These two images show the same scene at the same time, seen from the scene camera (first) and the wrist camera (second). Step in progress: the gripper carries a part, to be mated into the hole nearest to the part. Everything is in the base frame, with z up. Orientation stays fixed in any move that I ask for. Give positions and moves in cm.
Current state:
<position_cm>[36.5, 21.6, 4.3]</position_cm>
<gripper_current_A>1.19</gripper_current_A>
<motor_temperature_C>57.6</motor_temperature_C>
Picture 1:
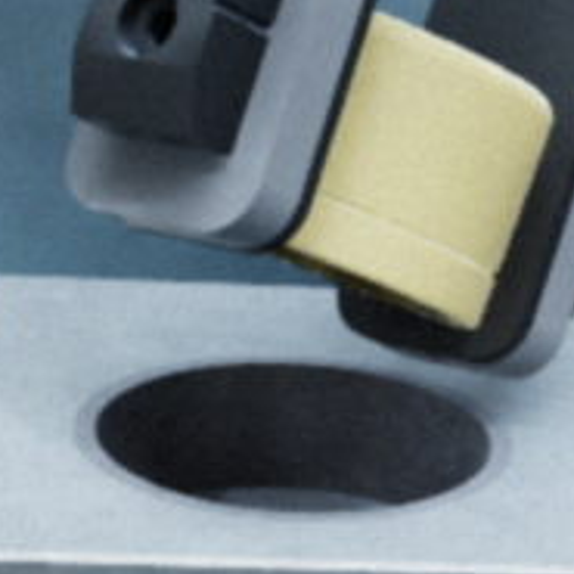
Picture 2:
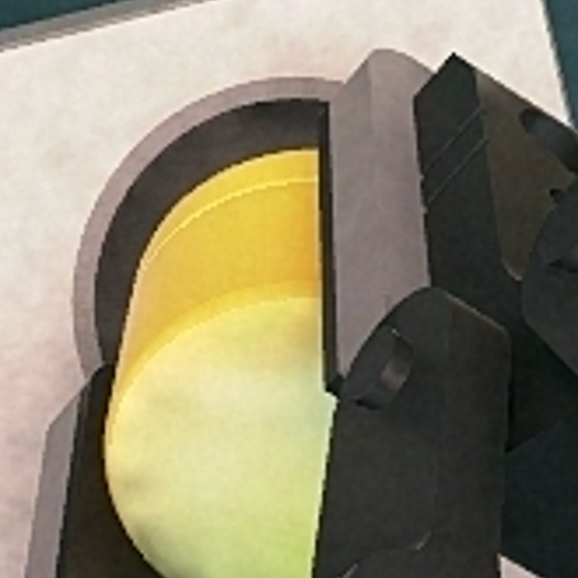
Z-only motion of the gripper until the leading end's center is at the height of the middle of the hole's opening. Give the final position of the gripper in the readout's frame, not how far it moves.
[36.5, 21.6, 2.7]
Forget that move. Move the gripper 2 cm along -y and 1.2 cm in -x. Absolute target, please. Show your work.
Now at [36.5, 21.6, 4.3]
Move by [-1.2, -2.0, 0.0]
x: 36.5 - 1.2 = 35.3
y: 21.6 - 2.0 = 19.6
z: 4.3 + 0.0 = 4.3
Answer: [35.3, 19.6, 4.3]
